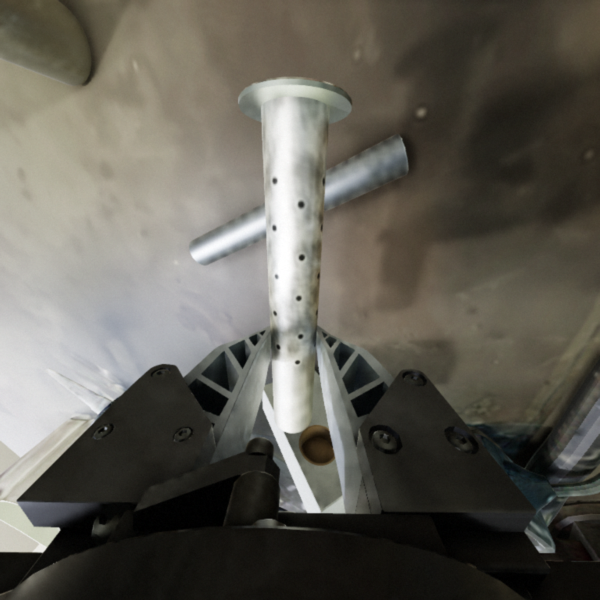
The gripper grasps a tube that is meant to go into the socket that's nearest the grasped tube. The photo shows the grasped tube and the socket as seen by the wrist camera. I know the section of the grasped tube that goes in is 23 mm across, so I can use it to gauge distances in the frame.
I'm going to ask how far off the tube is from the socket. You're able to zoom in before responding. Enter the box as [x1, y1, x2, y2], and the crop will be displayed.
[160, 290, 380, 510]
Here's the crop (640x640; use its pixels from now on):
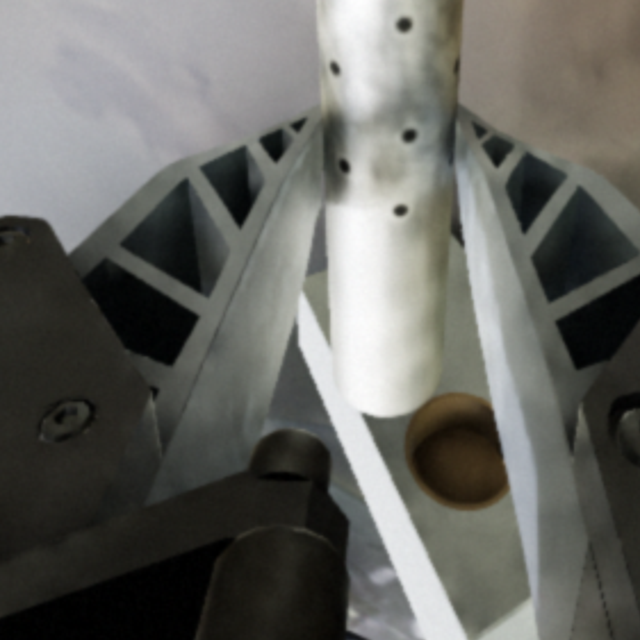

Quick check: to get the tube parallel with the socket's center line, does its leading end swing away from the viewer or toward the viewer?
away

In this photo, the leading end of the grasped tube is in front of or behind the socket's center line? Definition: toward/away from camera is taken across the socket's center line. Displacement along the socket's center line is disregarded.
in front

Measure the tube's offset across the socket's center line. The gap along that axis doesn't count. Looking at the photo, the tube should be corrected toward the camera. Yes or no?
No

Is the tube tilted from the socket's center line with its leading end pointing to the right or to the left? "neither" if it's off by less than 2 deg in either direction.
neither

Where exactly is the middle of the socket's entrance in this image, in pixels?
(462, 446)

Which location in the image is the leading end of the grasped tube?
(387, 365)

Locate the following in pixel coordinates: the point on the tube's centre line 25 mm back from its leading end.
(388, 276)

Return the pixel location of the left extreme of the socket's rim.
(409, 440)

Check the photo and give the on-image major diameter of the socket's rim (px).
112

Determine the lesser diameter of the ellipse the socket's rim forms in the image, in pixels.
101

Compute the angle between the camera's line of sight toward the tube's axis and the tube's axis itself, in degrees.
38.1

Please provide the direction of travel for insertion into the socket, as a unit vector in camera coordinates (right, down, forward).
[-0.04, 0.90, 0.44]

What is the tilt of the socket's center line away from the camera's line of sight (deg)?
31.5

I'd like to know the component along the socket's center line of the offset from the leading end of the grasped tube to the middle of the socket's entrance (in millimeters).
35.2

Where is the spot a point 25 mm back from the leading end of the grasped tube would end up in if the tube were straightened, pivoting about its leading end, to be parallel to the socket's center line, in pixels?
(390, 279)

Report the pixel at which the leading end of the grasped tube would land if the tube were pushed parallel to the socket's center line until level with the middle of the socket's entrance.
(383, 465)

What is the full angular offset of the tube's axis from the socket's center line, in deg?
2.1
